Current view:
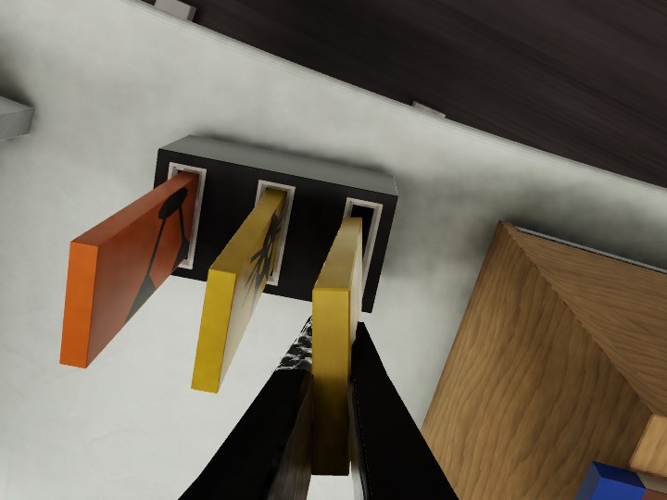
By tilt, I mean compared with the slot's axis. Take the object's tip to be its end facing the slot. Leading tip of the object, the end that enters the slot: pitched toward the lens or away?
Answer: Away

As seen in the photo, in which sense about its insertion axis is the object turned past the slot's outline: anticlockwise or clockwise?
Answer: anticlockwise

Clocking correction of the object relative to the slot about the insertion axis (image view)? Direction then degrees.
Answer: CW 11.3 deg

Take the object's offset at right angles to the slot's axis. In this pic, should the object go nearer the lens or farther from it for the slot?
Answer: Nearer

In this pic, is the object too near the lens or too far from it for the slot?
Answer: Too far
